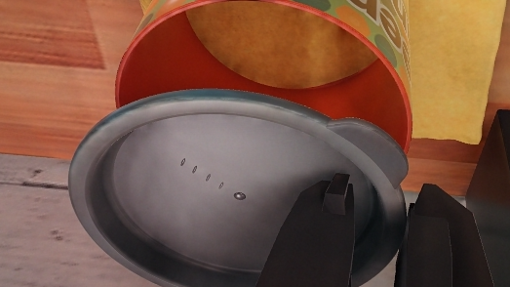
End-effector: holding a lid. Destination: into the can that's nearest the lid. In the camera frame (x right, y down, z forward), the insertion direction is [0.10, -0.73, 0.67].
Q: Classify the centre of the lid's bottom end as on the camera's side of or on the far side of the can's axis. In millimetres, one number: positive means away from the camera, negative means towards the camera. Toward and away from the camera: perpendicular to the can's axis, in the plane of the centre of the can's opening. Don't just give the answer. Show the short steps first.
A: Leading end at [242, 198], can at [262, 129]
Gap along the axis ≈ 14.5 mm
Pushed straight in, it lands at [253, 149]
Its miss has a component of 21.0 px away from the camera
Scale that way ≈ 3.22 px/mm
Offset = 21.0 / 3.22 = 6.5 mm
Answer: 6.5
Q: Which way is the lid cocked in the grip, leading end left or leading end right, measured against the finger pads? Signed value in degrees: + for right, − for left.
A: -5
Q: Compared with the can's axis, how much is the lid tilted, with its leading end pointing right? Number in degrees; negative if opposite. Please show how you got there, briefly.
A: Leading end at [242, 198]
10 mm back along its center line: [235, 238]
If it were straight, that would be at [233, 237]
The difference has a component of 1.6 px right
At about 5.16 px/mm, that's 1.6 / 5.16 = 0.3 mm
Its tail end leans asin(0.3 / 10) = 2° that way, so its leading end points left
Answer: -2
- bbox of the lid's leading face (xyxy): [106, 94, 378, 272]
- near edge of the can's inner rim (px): [290, 6]
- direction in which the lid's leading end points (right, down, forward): [0.07, -0.74, 0.67]
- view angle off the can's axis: 44°
